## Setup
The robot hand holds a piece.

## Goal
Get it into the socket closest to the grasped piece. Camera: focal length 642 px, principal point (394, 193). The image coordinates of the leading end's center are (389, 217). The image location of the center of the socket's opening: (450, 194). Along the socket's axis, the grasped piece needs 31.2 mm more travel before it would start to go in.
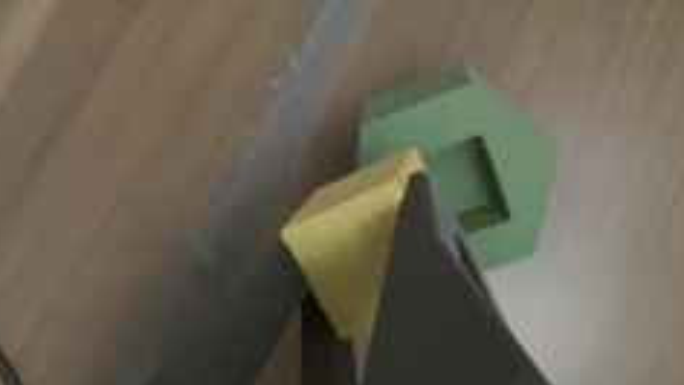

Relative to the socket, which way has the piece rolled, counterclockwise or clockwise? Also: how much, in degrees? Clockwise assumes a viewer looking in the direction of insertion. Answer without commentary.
counterclockwise, 6°
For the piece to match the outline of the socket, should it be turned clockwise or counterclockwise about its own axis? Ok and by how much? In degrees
clockwise, 6°
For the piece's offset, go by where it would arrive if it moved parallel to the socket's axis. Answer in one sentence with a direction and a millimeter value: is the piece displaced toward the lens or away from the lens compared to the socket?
It is displaced 9 mm toward the lens.
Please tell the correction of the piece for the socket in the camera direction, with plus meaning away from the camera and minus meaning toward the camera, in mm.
+9 mm
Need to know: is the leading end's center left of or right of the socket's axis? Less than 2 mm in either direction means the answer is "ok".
left
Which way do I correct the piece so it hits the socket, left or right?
right
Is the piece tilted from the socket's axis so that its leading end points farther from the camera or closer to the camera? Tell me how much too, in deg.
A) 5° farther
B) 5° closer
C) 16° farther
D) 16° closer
A
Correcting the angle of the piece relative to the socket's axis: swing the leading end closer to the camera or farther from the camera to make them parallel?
closer
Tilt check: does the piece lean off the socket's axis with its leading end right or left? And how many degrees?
right, 9°
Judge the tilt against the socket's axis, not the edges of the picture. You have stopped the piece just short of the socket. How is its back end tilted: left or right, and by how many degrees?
Left, 9°
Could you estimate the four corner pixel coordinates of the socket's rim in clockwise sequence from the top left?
(386, 168), (481, 133), (512, 219), (422, 250)
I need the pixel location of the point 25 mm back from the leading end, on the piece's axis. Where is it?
(367, 262)
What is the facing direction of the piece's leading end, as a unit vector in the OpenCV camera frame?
[0.17, -0.32, 0.93]
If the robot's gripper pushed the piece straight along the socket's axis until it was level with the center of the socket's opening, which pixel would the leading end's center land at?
(392, 169)
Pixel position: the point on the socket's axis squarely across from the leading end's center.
(459, 246)
